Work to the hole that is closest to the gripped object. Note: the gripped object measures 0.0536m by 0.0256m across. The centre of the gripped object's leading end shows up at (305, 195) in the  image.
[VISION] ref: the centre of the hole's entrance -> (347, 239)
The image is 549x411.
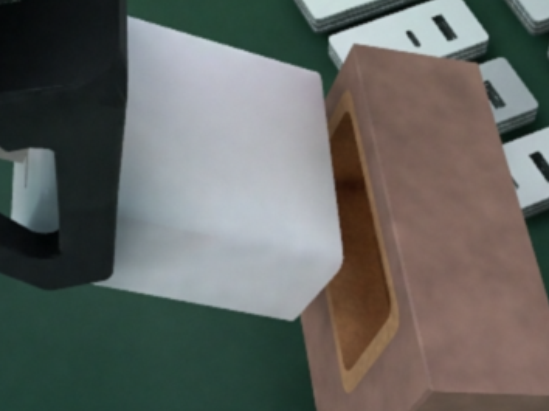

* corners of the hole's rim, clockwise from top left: (348, 105), (393, 311), (345, 376), (308, 179)
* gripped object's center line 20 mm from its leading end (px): (222, 175)
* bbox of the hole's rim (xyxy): [308, 105, 393, 376]
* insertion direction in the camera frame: [0.93, 0.04, 0.37]
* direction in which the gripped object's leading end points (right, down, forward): [0.88, 0.15, 0.44]
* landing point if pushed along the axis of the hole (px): (336, 198)
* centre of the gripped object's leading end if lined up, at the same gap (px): (315, 236)
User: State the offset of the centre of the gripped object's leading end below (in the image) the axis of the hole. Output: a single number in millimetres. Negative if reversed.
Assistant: -9
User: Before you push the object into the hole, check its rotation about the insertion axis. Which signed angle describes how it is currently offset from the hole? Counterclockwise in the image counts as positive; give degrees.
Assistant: -2°
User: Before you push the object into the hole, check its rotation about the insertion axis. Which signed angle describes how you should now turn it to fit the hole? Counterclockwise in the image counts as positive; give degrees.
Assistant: +2°
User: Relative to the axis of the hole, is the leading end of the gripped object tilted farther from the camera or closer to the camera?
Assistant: farther
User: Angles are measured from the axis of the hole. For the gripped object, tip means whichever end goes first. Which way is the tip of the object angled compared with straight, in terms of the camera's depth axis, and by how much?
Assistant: Away from the camera, 4°
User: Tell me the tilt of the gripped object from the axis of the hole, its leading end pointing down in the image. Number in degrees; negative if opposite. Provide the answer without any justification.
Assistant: 7
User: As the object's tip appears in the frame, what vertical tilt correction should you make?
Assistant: Tip tilted up
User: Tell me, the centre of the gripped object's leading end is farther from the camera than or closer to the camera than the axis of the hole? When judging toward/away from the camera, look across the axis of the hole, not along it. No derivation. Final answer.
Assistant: farther
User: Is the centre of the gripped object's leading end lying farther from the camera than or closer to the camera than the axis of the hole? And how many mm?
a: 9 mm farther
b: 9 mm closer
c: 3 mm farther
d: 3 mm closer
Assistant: a
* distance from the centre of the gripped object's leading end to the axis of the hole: 12 mm
